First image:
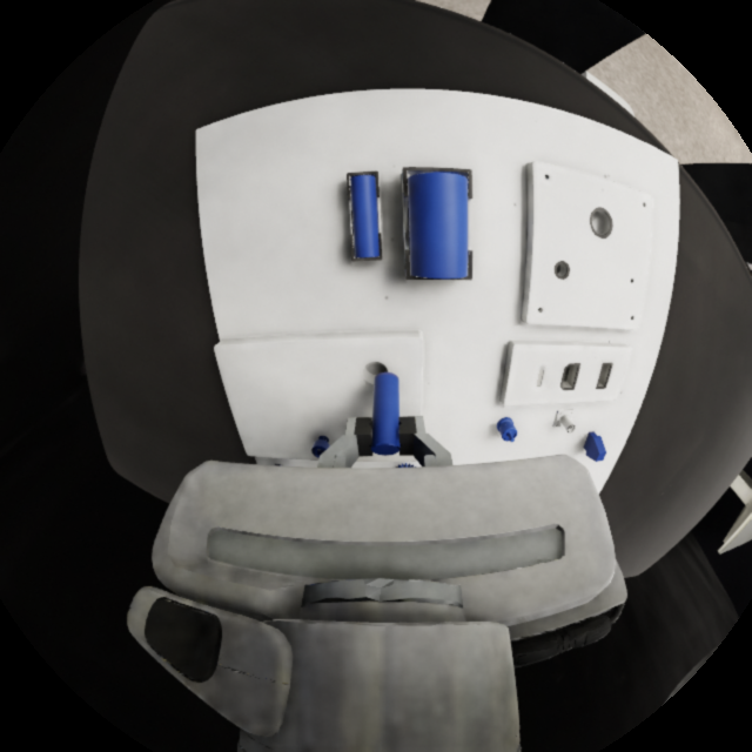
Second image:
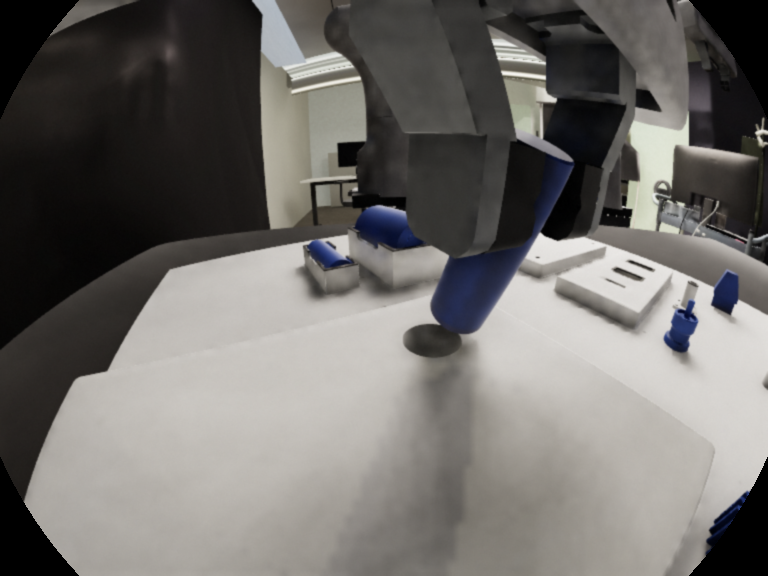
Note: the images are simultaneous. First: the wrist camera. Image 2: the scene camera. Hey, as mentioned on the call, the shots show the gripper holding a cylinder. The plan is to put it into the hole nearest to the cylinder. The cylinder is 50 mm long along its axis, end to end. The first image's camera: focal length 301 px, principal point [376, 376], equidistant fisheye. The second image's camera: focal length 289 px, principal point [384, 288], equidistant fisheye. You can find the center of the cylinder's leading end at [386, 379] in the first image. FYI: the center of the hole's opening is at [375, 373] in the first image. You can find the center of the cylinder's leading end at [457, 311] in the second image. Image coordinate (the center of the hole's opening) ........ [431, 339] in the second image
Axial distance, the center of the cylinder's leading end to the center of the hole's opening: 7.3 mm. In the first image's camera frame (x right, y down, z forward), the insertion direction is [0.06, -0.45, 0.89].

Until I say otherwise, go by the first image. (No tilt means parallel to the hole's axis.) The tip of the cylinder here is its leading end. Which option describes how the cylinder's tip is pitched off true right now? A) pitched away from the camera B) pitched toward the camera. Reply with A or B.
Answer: B
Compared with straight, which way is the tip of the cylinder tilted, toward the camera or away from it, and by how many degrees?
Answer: Toward the camera, 25°
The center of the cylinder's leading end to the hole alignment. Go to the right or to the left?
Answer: left
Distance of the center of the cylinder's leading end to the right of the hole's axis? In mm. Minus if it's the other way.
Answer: +7.7
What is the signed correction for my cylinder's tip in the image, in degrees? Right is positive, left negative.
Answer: 3°
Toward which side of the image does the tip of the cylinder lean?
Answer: Left
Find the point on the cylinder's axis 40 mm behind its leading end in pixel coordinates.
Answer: [385, 434]
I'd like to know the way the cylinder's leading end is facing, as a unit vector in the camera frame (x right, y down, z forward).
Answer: [0.03, -0.79, 0.61]
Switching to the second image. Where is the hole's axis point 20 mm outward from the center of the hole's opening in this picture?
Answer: [435, 272]
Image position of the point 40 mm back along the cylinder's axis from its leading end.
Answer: [519, 185]
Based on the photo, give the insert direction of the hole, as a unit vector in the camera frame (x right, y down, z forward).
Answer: [0.03, 0.91, 0.41]
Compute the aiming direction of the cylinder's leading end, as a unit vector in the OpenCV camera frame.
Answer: [-0.16, 0.68, 0.72]
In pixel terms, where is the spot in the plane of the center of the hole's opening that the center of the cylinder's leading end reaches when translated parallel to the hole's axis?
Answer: [454, 333]
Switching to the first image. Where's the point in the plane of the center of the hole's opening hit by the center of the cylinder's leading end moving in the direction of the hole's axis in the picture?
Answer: [386, 374]
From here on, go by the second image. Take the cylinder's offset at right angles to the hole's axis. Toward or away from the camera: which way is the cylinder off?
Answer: Away from the camera
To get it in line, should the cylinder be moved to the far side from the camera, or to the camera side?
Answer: To the camera side, 4.1 mm.
